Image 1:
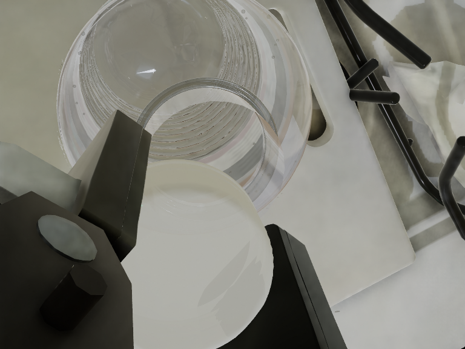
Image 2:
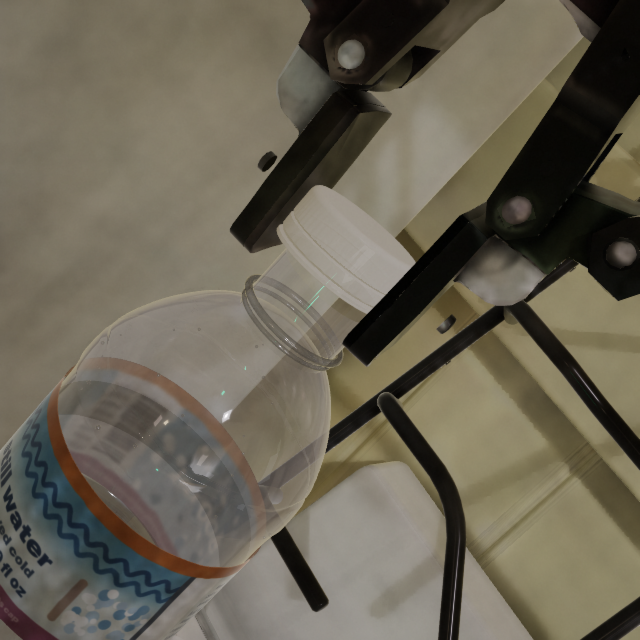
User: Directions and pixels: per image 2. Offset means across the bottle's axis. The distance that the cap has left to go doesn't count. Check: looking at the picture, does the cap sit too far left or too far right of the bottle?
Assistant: Too far left
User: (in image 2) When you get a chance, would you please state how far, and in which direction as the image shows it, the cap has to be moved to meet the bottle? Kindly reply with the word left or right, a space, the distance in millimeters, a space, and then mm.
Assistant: right 1 mm
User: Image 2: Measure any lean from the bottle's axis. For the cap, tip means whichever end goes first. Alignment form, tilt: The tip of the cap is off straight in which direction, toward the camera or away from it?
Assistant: The tip is off straight by 3° toward the camera.
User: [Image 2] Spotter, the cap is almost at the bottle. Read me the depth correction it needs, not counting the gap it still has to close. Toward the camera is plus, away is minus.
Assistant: -12 mm
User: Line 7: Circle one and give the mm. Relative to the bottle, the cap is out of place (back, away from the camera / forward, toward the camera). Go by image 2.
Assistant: Forward, toward the camera, 12 mm
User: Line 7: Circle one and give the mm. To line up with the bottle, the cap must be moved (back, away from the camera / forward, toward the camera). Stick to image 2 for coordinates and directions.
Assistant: Back, away from the camera, 12 mm
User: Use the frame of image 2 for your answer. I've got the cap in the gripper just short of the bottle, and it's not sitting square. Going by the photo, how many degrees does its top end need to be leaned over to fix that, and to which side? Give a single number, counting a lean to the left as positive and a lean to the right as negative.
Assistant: -3°
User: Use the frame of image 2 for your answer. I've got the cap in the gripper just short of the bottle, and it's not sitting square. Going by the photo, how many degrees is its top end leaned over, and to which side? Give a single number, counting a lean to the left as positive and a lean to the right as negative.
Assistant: 3°
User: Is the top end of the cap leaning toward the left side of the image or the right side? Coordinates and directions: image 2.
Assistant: Left side
